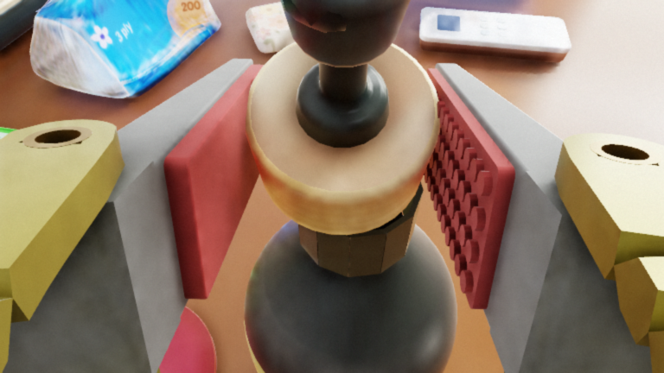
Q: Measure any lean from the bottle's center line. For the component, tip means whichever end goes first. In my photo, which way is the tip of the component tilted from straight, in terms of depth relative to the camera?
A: Away from the camera
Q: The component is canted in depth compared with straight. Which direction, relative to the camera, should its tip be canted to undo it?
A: Toward the camera
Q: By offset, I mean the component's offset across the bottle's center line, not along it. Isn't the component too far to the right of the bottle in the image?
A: No
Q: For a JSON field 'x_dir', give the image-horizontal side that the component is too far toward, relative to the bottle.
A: left
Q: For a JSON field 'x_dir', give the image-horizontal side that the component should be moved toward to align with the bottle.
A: right
